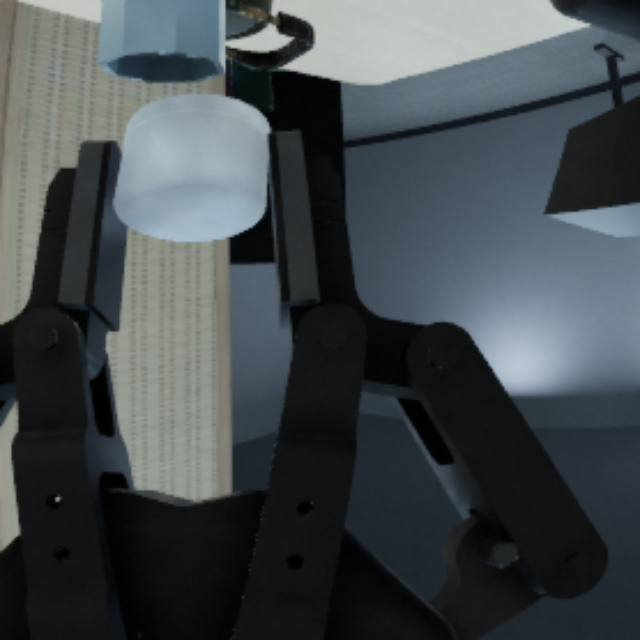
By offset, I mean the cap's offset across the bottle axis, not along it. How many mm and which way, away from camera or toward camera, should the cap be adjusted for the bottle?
10.7 mm toward the camera.

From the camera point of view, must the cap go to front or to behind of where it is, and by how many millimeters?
To front, 10.7 mm

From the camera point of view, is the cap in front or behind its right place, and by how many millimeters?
Behind, 10.7 mm

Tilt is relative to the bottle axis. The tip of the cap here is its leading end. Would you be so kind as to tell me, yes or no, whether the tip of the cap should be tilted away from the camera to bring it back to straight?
No

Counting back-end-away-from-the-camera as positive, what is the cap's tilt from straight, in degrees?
-24 degrees

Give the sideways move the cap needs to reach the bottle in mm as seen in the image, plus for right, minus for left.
-7.9 mm

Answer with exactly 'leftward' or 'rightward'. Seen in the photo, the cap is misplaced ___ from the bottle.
rightward
